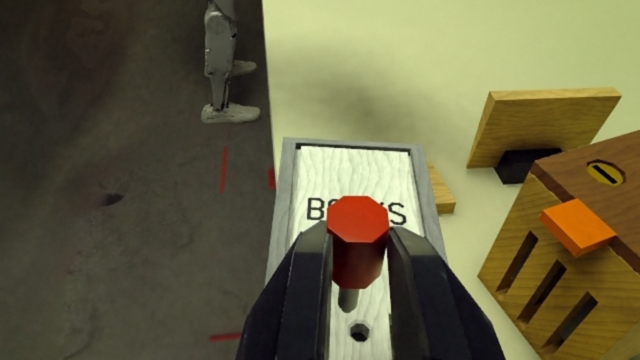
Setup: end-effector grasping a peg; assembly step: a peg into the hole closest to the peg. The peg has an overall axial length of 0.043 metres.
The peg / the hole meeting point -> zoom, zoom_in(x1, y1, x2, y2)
zoom_in(260, 220, 400, 360)
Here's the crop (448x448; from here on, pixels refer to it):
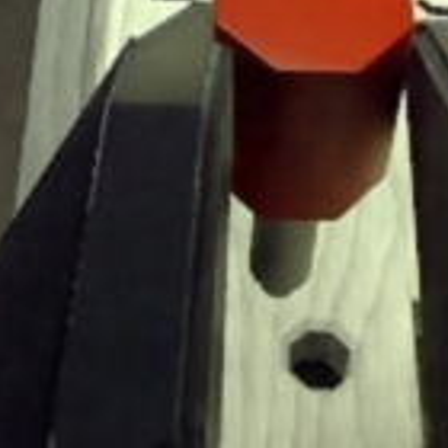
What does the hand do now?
Move the peg 5.8 mm right and 10.4 mm to the far side. Then push it straight in.
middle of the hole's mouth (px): [321, 355]
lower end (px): [277, 285]
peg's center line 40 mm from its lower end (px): [310, 17]
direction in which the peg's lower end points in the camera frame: [-0.02, 0.71, 0.70]
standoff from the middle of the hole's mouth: 30.0 mm
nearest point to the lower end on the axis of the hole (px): [354, 208]
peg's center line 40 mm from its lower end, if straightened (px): [324, 14]
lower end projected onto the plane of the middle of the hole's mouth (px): [252, 428]
